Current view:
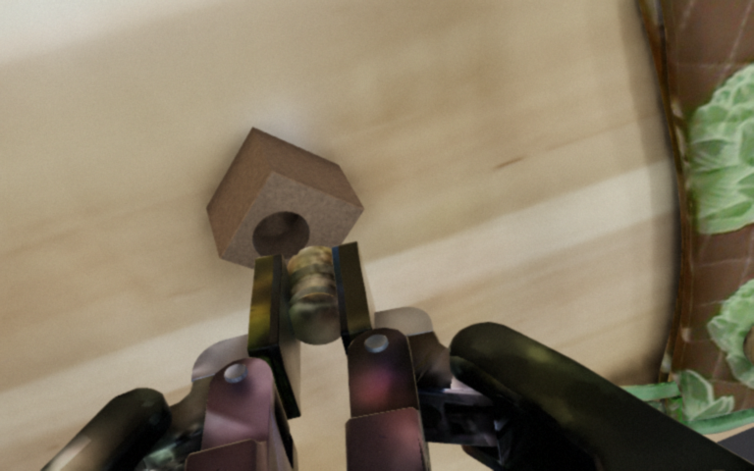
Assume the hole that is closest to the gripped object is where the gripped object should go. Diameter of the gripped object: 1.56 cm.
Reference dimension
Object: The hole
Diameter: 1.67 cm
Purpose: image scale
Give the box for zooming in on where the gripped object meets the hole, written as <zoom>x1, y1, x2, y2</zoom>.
<zoom>190, 120, 420, 350</zoom>
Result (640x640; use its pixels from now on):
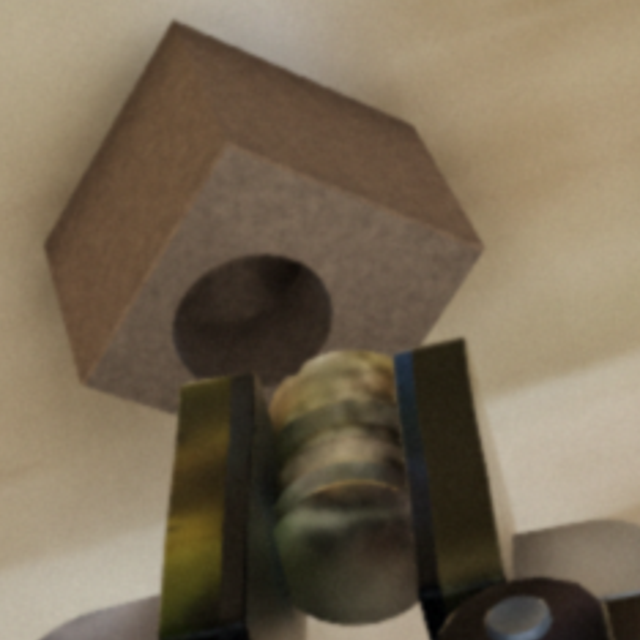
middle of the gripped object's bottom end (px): [351, 415]
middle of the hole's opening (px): [253, 323]
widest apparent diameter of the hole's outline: 163 px
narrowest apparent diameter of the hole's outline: 131 px
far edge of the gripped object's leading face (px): [376, 482]
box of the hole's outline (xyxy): [173, 254, 332, 390]
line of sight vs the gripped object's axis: 32.1°
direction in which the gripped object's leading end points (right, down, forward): [-0.10, -0.49, 0.87]
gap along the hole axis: 28.5 mm
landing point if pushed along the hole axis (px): [281, 256]
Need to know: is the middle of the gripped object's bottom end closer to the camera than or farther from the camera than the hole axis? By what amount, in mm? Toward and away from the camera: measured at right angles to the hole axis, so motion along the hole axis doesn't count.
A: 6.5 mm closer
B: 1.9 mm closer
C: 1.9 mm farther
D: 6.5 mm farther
A
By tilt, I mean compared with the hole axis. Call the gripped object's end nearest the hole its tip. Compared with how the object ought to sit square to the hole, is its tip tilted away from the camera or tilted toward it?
Away from the camera
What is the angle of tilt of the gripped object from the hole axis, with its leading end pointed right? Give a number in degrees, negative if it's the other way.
10.9
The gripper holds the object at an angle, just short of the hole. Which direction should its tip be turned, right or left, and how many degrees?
Left, 10.9 degrees
